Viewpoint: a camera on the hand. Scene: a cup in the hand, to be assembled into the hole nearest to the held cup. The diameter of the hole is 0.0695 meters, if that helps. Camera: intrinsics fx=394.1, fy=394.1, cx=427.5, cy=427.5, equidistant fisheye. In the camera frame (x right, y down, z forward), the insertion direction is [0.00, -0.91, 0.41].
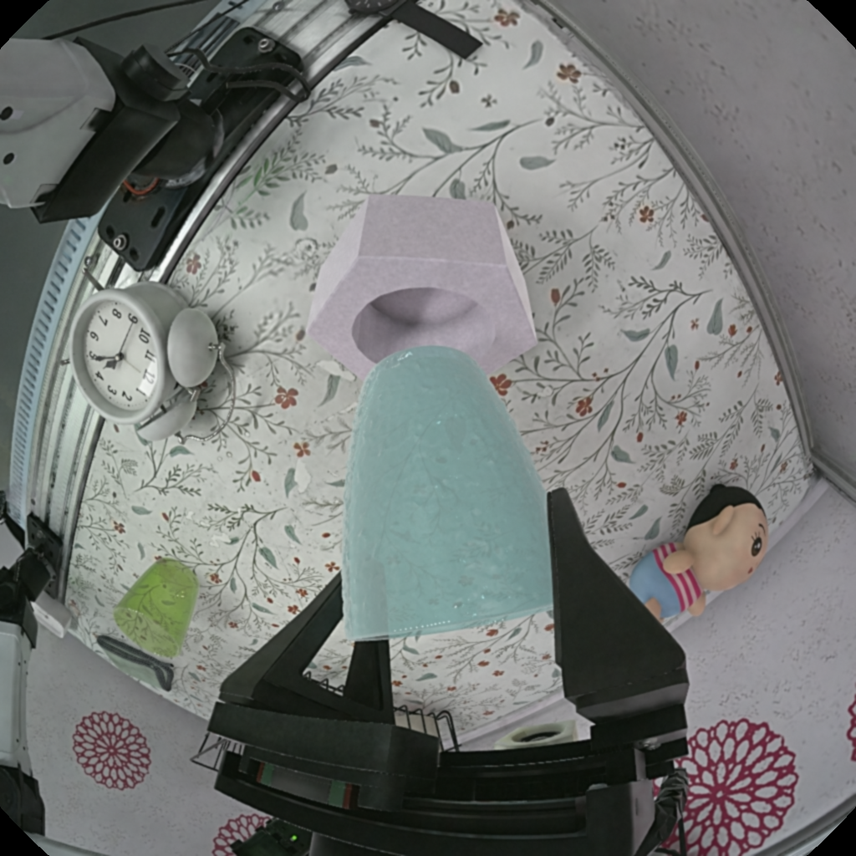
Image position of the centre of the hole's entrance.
x=423, y=336
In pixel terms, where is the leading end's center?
x=422, y=385
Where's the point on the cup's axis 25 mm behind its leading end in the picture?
x=431, y=435
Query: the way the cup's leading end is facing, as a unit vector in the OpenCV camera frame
[-0.14, -0.85, 0.51]
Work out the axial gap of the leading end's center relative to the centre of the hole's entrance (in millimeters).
31.2
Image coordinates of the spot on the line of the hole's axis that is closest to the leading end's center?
x=423, y=392
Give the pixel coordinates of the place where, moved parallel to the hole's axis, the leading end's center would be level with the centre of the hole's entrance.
x=423, y=328
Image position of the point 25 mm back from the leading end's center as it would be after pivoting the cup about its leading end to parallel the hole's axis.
x=422, y=439
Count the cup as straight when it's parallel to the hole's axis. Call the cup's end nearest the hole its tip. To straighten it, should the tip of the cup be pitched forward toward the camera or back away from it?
The tip should be pitched forward toward the camera.
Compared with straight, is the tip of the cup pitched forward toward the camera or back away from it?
The tip is pitched back away from the camera.
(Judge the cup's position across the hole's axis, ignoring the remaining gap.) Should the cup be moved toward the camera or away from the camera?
away from the camera
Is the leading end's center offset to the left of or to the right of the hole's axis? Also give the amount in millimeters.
0.3 mm left
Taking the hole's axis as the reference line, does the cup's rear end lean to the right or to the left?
Right
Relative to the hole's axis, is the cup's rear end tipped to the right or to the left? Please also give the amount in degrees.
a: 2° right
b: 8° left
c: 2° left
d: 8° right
d
